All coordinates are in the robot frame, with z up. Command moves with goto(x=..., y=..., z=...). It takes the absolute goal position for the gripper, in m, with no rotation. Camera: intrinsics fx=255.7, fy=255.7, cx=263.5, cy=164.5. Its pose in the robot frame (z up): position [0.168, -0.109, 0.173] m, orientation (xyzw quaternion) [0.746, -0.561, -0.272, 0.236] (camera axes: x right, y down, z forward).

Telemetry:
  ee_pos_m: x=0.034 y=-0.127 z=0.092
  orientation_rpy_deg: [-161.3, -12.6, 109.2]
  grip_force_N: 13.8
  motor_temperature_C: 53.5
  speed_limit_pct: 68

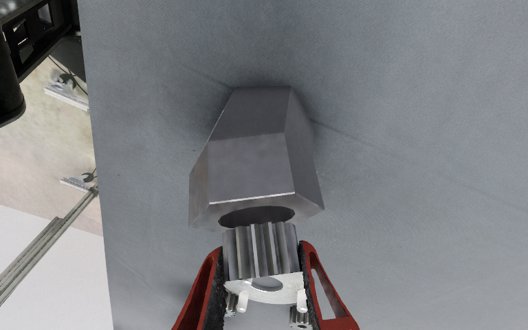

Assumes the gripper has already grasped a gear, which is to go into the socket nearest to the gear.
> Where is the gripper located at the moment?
x=0.034 y=-0.127 z=0.092
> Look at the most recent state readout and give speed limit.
68%
